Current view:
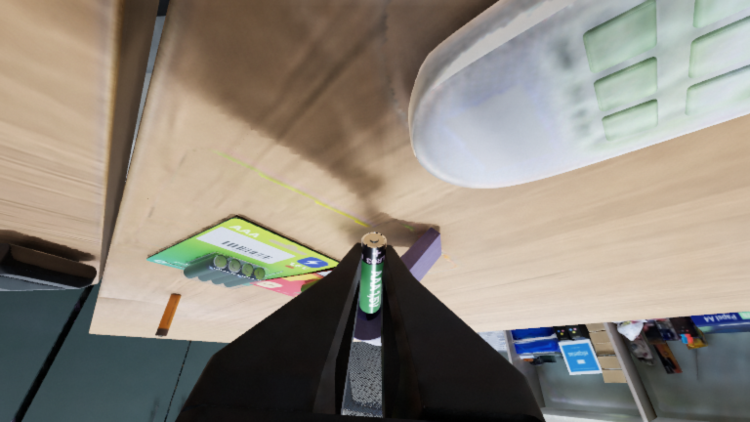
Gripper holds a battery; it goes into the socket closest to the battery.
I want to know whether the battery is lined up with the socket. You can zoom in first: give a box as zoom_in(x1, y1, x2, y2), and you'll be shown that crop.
zoom_in(310, 230, 420, 340)
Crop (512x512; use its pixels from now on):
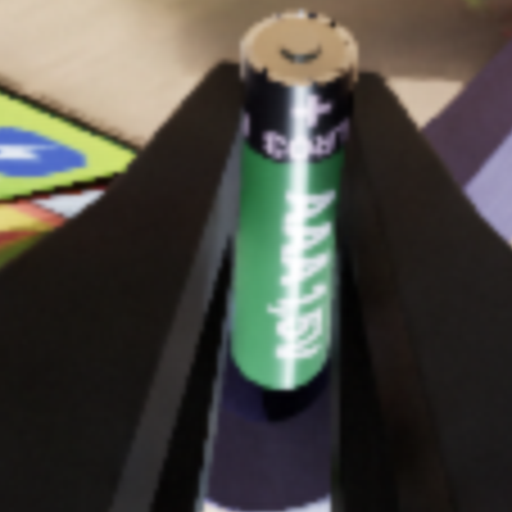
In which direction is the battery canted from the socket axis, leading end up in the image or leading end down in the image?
Down
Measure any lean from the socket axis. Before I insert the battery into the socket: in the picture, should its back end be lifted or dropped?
Dropped
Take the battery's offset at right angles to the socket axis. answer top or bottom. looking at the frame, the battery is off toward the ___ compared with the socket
bottom
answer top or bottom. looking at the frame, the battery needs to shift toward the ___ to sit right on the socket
top
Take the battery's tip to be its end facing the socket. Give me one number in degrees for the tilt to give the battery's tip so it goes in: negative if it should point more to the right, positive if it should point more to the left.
-15.2°
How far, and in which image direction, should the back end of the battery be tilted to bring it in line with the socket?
15.2° to the left
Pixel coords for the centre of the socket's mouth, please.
[268, 347]
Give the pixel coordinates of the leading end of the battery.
[279, 349]
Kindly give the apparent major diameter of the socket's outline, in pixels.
149
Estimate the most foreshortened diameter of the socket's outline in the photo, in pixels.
135
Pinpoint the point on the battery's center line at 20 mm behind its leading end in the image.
[287, 225]
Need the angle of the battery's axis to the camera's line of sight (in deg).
35.0
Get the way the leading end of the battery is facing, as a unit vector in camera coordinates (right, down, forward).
[-0.05, 0.81, 0.59]
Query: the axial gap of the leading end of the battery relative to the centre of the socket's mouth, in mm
5.6
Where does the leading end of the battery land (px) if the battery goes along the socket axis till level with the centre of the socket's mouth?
[292, 359]
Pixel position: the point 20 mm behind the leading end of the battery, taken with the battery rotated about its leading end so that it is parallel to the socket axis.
[226, 306]
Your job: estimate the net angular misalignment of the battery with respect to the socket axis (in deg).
28.7
